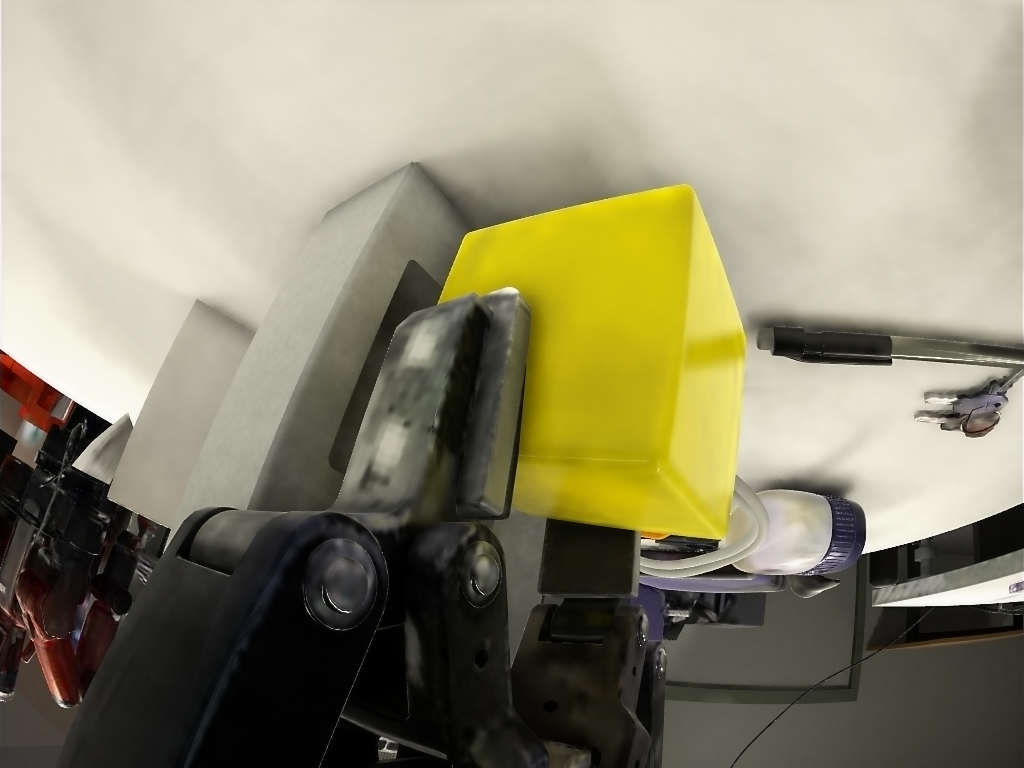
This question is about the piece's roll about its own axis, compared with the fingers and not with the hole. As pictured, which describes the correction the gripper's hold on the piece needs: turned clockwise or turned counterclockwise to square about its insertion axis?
It needs to be turned clockwise.
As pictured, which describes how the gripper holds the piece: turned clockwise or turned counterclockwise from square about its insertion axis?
It's held turned counterclockwise from square.
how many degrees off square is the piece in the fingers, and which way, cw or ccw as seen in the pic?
5° ccw
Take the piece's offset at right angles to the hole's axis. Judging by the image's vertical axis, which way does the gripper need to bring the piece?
Down
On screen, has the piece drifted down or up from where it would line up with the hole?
Up
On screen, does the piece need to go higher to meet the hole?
No
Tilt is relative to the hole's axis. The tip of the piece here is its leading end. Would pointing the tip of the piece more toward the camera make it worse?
No
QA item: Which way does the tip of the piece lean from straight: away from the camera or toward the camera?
The tip leans 2° away from the camera.
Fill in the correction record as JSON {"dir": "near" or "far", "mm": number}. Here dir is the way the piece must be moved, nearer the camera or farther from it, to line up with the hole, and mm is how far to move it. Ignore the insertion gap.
{"dir": "near", "mm": 5.4}
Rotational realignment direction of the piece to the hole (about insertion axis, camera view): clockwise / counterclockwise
clockwise
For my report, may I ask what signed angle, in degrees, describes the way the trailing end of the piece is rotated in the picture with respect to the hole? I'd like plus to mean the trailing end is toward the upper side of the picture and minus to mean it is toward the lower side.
-5°
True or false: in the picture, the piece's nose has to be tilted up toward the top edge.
False
